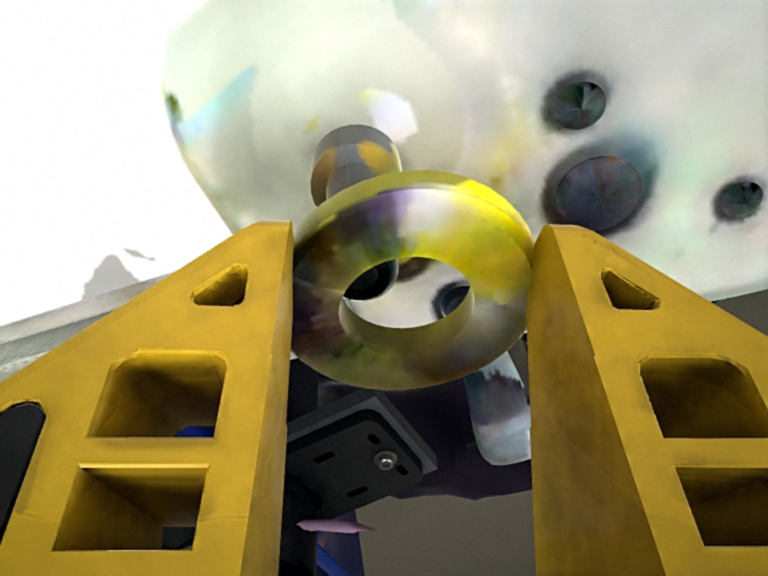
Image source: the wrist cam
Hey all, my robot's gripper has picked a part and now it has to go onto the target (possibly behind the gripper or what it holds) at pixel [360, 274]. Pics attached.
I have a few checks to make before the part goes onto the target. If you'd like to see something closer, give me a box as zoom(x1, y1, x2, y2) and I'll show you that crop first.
zoom(190, 80, 610, 500)
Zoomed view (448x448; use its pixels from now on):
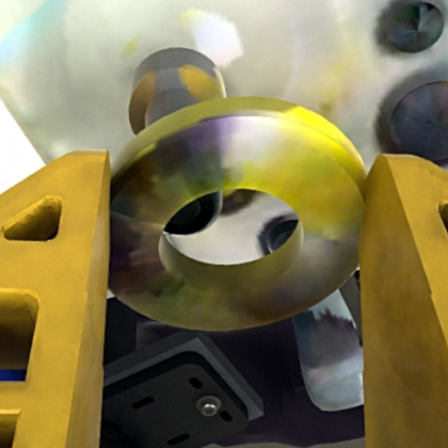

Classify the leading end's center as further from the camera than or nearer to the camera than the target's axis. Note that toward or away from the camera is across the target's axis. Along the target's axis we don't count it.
nearer

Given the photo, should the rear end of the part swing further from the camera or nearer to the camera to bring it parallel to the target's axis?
nearer

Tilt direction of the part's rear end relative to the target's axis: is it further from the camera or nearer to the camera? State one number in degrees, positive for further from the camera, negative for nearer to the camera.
5

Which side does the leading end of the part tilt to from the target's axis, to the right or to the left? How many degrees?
right, 1°
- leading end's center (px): (227,213)
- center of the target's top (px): (181,207)
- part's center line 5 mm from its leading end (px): (228,240)
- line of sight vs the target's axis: 37°
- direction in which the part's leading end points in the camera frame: [-0.03, -0.68, 0.74]
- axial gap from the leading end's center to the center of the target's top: 4.1 mm
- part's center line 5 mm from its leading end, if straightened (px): (229,237)
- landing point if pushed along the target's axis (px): (225,194)
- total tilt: 5°
